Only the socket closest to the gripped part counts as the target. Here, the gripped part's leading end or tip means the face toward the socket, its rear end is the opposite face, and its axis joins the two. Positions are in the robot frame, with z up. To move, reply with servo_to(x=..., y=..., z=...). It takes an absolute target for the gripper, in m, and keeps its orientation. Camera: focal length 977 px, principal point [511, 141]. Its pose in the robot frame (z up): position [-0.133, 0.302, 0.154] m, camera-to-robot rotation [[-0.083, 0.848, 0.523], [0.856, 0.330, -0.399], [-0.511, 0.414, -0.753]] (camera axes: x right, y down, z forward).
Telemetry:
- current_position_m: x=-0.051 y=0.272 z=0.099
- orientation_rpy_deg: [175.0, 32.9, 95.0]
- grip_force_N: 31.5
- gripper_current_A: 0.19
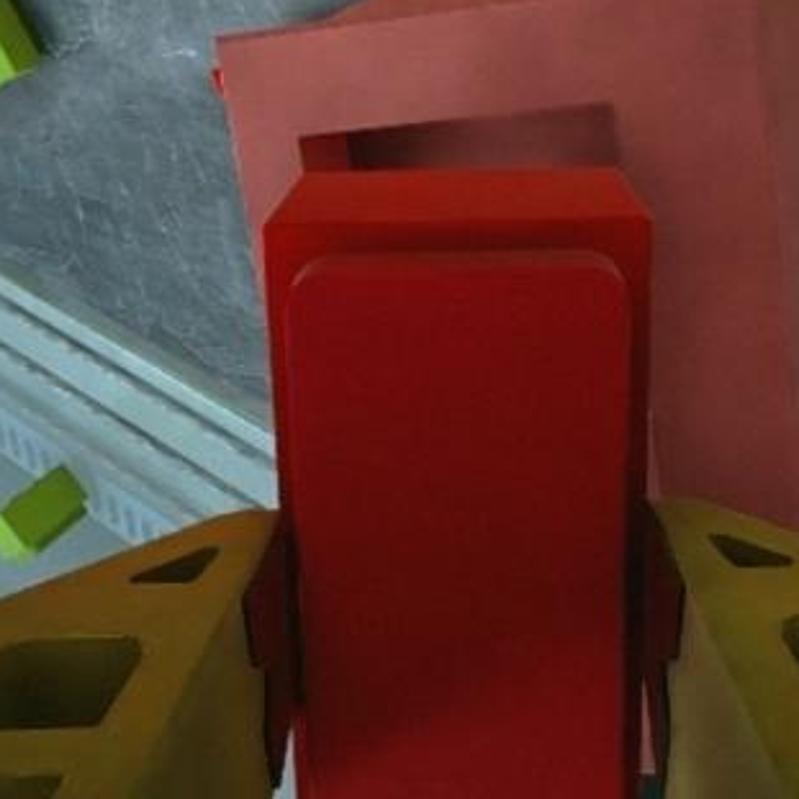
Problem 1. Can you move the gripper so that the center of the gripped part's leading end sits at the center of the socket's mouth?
servo_to(x=-0.047, y=0.268, z=0.087)
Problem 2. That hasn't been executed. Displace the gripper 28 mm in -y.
servo_to(x=-0.051, y=0.244, z=0.099)
